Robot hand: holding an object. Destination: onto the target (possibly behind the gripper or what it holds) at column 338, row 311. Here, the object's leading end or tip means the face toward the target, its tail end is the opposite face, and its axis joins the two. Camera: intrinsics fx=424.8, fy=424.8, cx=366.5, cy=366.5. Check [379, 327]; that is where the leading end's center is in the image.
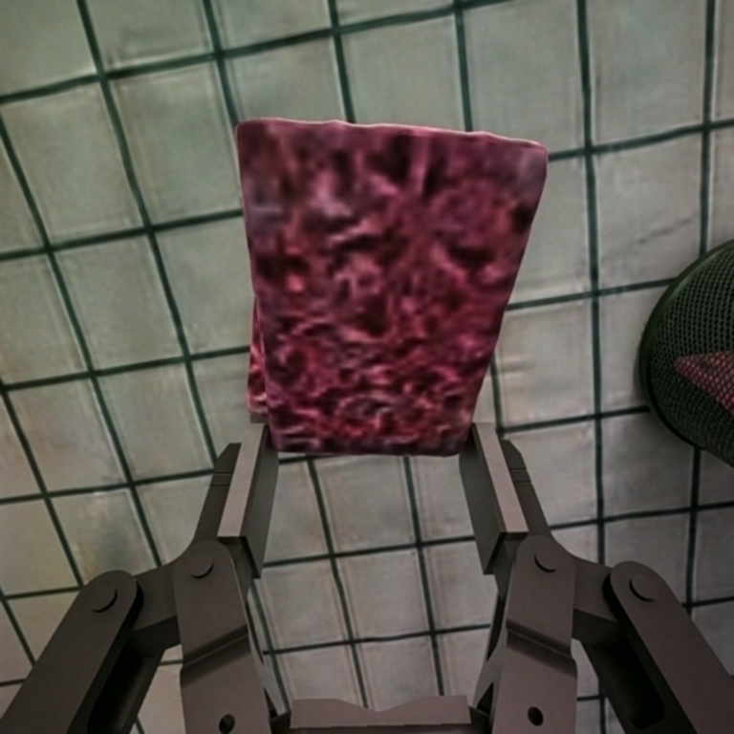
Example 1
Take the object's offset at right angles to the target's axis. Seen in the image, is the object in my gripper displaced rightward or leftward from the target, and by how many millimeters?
Rightward, 14.1 mm
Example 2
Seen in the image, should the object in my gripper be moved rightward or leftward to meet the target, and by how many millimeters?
Leftward, 14.1 mm
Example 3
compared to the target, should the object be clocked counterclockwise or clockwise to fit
clockwise
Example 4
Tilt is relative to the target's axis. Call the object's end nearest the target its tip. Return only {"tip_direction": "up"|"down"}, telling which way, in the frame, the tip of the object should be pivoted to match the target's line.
{"tip_direction": "down"}
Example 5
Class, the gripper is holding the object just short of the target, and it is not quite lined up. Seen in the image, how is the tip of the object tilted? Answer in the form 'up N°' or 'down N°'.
up 25°
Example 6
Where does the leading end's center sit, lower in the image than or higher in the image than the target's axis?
Higher
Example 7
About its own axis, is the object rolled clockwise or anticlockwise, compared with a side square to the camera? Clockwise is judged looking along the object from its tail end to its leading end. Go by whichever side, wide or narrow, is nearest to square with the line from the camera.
Clockwise
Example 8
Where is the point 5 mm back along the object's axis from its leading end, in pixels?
[380, 339]
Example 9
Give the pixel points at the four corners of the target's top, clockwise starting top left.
[265, 158], [448, 189], [399, 440], [242, 416]
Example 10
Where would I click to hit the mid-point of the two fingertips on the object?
[369, 446]
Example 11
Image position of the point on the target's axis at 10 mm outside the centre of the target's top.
[335, 315]
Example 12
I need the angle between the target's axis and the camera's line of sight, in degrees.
9
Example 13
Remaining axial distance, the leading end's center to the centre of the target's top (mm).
Hard to tell from nearly end-on: probably 35 to 51 mm. A look from the side would settle it.
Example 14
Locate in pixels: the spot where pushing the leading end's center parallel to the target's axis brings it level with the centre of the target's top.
[377, 306]
